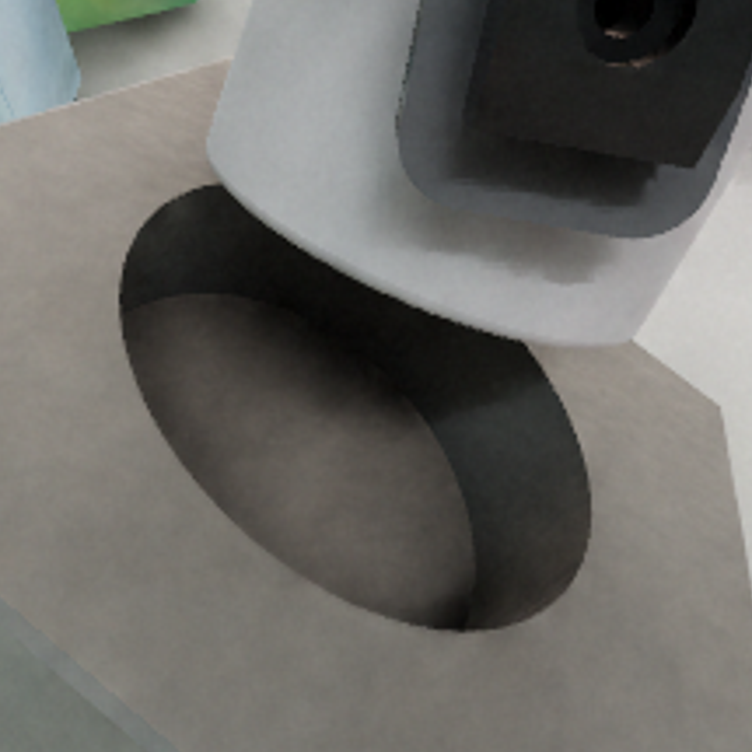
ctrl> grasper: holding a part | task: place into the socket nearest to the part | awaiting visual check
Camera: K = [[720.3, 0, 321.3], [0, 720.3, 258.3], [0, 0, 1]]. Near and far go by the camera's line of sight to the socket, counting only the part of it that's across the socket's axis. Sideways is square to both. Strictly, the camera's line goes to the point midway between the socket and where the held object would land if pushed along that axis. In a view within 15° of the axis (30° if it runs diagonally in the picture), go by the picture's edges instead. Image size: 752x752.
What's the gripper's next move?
Tilt the part's back end 13° right and 9° closer to the camera, pivoting on its leading end. Move the part 5.9 mm right and 12.9 mm closer to the camera. Then push it straight in.
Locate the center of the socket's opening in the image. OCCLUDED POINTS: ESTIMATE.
(376, 357)
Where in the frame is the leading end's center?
(418, 224)
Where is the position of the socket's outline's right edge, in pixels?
(590, 533)
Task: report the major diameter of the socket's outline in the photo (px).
559 px
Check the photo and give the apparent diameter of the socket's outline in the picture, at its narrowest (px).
336 px
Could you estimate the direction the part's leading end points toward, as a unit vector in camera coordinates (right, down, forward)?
[-0.36, 0.87, 0.35]
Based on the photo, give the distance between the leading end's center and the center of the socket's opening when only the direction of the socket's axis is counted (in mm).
9.9 mm
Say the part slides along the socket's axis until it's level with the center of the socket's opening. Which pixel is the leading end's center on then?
(375, 280)
